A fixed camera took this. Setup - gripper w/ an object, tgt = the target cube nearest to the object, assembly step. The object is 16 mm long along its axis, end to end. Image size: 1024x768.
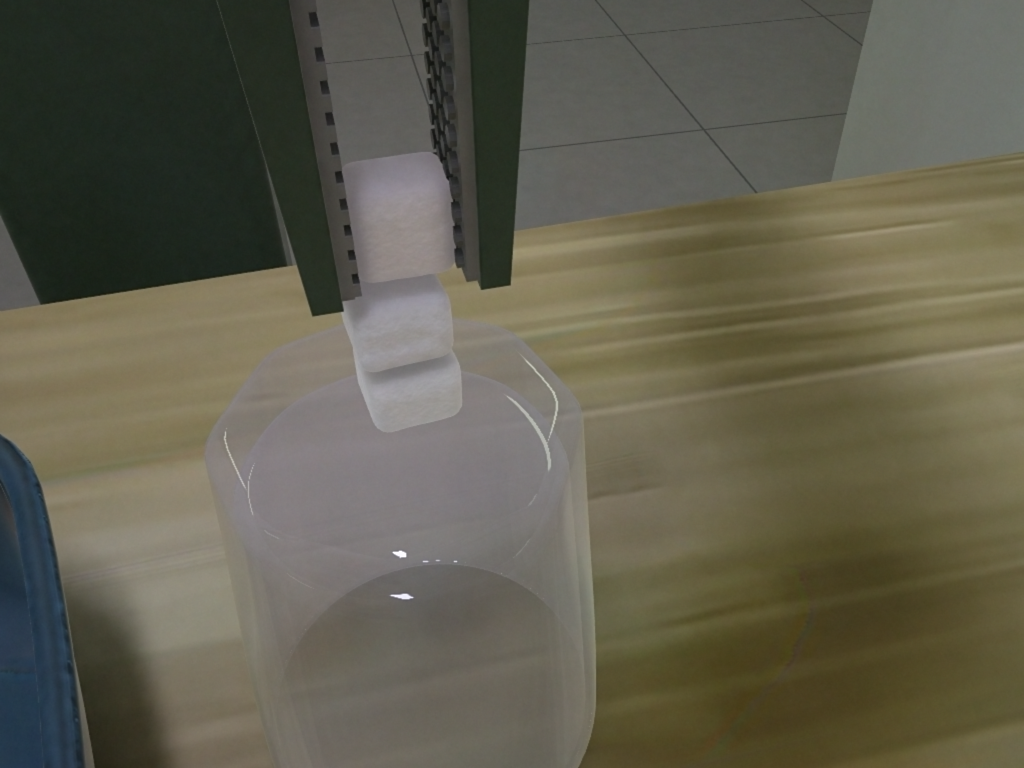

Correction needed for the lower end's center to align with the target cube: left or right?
left
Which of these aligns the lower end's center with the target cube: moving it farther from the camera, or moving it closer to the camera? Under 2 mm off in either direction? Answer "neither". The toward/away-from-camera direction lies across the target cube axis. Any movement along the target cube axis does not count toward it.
neither
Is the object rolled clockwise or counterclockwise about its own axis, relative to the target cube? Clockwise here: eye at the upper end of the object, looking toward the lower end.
clockwise
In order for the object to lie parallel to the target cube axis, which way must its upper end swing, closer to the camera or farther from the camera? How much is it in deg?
farther, 1°
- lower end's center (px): (403, 261)
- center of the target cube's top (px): (391, 280)
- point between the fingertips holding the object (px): (399, 240)
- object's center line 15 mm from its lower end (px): (393, 178)
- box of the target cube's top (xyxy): [336, 246, 448, 316]
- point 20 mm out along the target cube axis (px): (377, 167)
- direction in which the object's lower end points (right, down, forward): [0.01, 0.74, 0.67]
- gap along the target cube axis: 2.7 mm
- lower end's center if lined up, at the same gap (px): (389, 266)
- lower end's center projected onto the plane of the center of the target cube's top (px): (404, 275)
